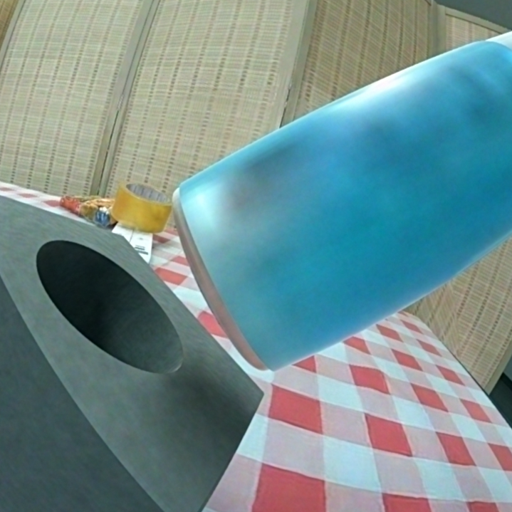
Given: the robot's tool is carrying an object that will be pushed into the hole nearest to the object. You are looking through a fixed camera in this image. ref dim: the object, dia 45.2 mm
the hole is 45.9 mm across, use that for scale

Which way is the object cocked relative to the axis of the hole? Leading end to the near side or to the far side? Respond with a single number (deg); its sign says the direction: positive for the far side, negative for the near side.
6
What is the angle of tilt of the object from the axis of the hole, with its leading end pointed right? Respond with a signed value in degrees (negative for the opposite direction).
-19
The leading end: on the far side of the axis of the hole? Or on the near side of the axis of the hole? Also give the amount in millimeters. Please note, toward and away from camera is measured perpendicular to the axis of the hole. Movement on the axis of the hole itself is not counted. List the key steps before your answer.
Leading end at (219, 280), hole at (115, 300)
Gap along the axis ≈ 22.3 mm
Pushed straight in, it lands at (154, 346)
Its miss has a component of 7.9 px to the near side
Scale that way ≈ 1.68 px/mm
Offset = 7.9 / 1.68 = 4.7 mm
Final answer: Near side, 4.7 mm
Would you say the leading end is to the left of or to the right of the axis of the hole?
Right
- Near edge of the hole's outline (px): (74, 328)
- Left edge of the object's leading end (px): (171, 195)
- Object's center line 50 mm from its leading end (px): (411, 179)
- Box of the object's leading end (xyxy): [165, 195, 260, 372]
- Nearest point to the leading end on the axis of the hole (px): (173, 234)
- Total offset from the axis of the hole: 15.6 mm
